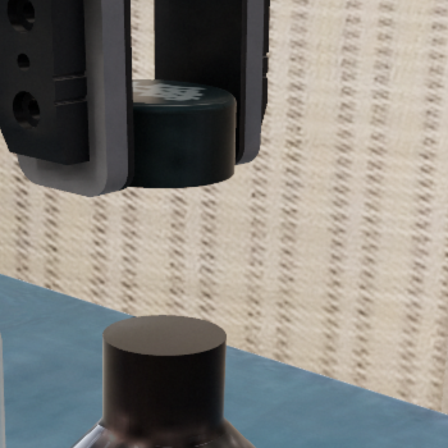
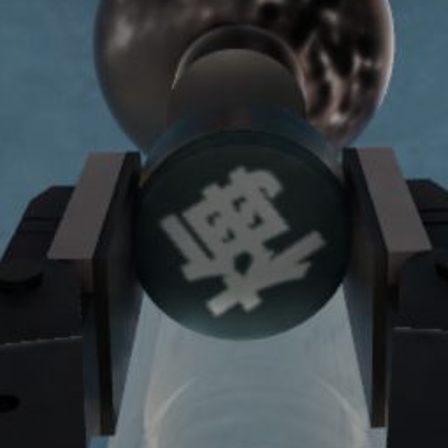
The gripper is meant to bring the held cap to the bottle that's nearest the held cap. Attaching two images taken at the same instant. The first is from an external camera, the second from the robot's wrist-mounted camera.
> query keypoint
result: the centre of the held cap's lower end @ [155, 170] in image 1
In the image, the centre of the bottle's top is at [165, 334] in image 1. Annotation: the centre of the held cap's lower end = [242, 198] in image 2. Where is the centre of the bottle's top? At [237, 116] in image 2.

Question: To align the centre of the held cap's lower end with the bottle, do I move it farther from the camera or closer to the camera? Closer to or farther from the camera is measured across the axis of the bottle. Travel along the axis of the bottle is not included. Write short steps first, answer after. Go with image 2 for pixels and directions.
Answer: Image 2: leading end at [242, 198], bottle at [237, 116]
Image 1: leading end at [155, 170], bottle at [165, 334]
Let g be the gap along the axis, d the offset away from image 2's camera, and s the offset to the right in image 2
s ≈ 1.8 mm
In image 2 it looks 11.7 mm out along the axis: 0.31 g + 0.95 d - 0.01 s = 11.7
In image 1 it looks 31.2 mm out along the axis: 0.94 g + 0.25 d - 0.23 s = 31.2
Solving: g = 33.2 mm, d = 1.5 mm
Answer: closer

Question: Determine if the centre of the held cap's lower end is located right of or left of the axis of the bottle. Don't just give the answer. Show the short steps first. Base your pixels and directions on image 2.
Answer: Leading end at [242, 198], bottle at [237, 116]
Gap along the axis ≈ 33.2 mm
Pushed straight on, it lands at [246, 124]
Its miss has a component of 10.2 px right
Scale that way ≈ 5.82 px/mm
Offset = 10.2 / 5.82 = 1.8 mm
Answer: right

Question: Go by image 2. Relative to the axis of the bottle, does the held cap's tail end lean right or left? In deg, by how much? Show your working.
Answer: Leading end at [242, 198]
10 mm back along its center line: [242, 226]
If it were straight, that would be at [241, 226]
The difference has a component of 1.4 px right
At about 7.44 px/mm, that's 1.4 / 7.44 = 0.2 mm
Its tail end leans asin(0.2 / 10) = 1° that way, so its leading end points left
Answer: right, 1 degree
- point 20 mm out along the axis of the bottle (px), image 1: [166, 237]
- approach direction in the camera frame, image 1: [-0.09, 0.94, 0.32]
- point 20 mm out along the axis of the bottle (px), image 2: [233, 156]
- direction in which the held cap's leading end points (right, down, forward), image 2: [-0.05, -0.23, 0.97]
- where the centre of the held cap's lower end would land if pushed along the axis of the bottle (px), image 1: [153, 334]
